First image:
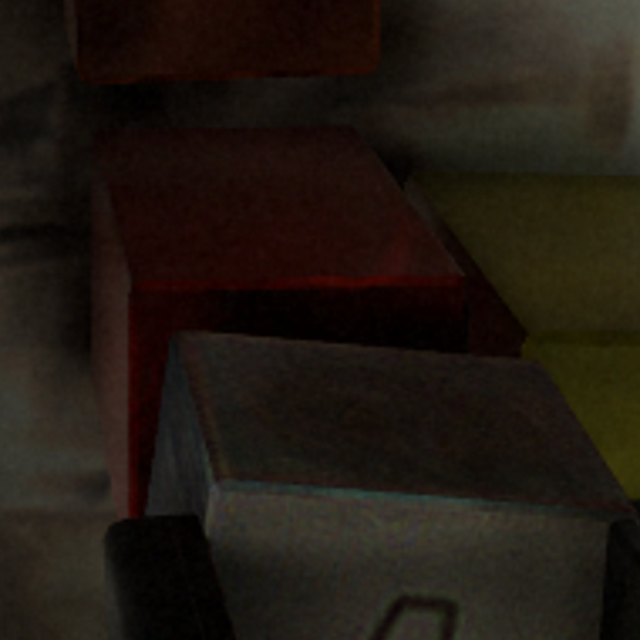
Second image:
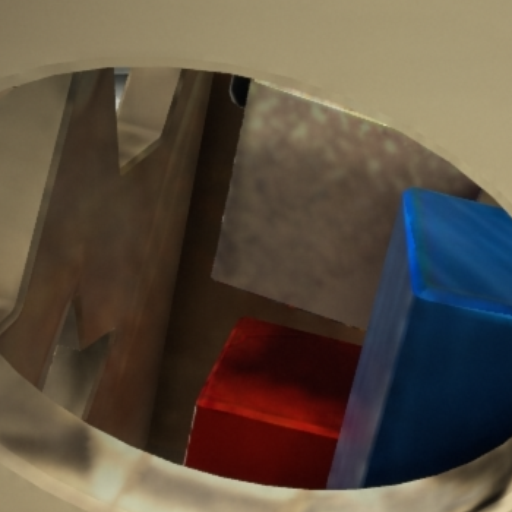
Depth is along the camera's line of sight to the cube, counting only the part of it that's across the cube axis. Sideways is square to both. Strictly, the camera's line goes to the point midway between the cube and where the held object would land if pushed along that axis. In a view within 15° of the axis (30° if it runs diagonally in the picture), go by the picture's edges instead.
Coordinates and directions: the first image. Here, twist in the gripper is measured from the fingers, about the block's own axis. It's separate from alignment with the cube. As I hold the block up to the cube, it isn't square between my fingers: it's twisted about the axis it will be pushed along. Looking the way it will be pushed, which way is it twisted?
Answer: Clockwise
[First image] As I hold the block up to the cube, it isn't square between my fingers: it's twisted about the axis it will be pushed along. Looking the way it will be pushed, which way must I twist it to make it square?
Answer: Counterclockwise
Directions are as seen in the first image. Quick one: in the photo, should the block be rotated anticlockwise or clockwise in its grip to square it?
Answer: It should be rotated anticlockwise in its grip.
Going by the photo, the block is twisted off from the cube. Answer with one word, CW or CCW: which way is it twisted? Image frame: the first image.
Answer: CW
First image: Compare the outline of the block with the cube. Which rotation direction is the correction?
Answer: Counterclockwise
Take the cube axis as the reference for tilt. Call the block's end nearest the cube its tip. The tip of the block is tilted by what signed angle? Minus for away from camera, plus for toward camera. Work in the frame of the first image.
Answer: +4°
